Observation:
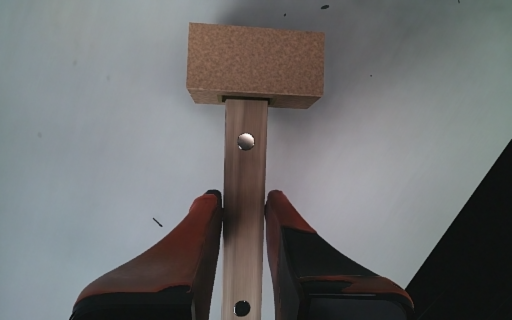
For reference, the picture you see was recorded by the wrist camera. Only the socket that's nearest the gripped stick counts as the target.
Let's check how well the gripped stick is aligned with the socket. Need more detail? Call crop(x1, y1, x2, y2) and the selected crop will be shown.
crop(120, 70, 320, 270)
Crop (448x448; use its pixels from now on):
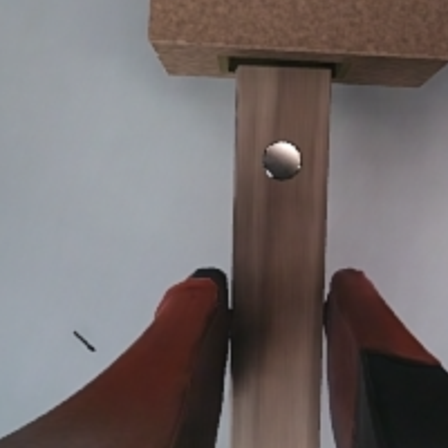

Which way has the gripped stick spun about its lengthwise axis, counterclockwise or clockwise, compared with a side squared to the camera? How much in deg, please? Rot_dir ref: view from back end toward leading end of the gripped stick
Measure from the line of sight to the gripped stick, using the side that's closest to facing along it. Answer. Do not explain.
8° clockwise

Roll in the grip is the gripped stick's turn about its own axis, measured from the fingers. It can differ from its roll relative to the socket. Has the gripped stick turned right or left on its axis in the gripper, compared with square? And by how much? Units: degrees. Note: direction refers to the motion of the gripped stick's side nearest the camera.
7° right

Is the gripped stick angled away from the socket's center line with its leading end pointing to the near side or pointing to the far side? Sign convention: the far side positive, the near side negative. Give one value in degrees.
-7
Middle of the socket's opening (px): (283, 67)
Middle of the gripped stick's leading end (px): (283, 68)
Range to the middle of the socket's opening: 12.8 cm
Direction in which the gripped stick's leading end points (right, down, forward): [0.03, -1.00, -0.08]

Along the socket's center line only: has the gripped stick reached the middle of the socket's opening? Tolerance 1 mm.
Yes
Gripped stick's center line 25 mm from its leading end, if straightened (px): (278, 197)
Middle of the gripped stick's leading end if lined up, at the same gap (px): (283, 72)
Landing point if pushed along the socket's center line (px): (283, 63)
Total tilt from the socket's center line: 7°
